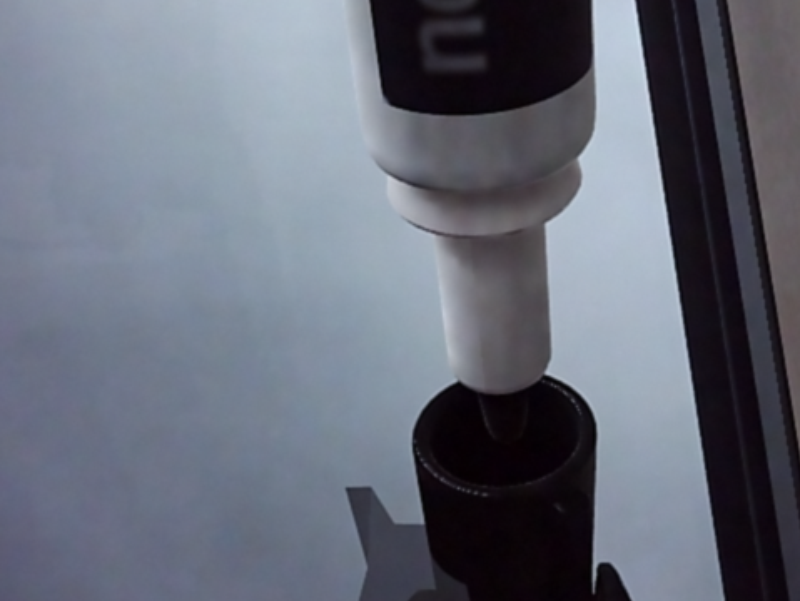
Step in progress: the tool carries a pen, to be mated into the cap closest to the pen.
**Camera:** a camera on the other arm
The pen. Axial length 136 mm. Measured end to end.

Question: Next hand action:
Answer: Move the pen 2.9 mm farther from the camera. Then push it straight in.
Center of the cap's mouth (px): [504, 428]
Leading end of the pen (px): [507, 439]
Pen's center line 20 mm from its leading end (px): [488, 217]
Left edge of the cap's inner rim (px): [427, 433]
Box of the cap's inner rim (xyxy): [428, 378, 579, 484]
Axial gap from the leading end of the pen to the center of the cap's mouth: 1.6 mm
